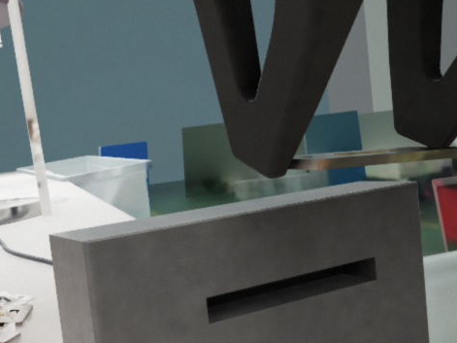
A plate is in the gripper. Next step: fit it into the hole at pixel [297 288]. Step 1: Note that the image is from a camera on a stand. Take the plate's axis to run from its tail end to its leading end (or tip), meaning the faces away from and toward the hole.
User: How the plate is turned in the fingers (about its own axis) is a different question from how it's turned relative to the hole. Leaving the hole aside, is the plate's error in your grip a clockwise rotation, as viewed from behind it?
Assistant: Yes
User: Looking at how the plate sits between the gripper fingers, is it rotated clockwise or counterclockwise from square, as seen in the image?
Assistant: Clockwise
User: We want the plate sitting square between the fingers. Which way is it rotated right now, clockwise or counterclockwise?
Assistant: Right now it's rotated clockwise, by 4°.
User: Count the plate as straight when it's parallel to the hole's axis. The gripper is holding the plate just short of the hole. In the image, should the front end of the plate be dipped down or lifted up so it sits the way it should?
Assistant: down
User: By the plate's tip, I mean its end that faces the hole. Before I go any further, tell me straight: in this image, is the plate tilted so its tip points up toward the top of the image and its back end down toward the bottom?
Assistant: Yes
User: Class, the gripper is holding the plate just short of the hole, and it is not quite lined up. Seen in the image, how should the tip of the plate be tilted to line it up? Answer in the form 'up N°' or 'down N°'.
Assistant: down 2°
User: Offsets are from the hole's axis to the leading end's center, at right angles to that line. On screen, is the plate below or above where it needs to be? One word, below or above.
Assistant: above
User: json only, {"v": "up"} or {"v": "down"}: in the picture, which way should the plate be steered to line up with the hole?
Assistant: {"v": "down"}
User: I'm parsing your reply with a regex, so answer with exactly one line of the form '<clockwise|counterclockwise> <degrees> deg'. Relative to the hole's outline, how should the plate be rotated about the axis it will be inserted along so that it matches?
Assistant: counterclockwise 3 deg
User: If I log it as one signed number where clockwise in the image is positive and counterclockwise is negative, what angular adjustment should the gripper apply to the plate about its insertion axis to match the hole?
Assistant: -3°
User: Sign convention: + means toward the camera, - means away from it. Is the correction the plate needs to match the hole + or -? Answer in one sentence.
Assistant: The correction is +.
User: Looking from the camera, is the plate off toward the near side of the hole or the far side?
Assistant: Far side
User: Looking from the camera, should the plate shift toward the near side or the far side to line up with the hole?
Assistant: Near side
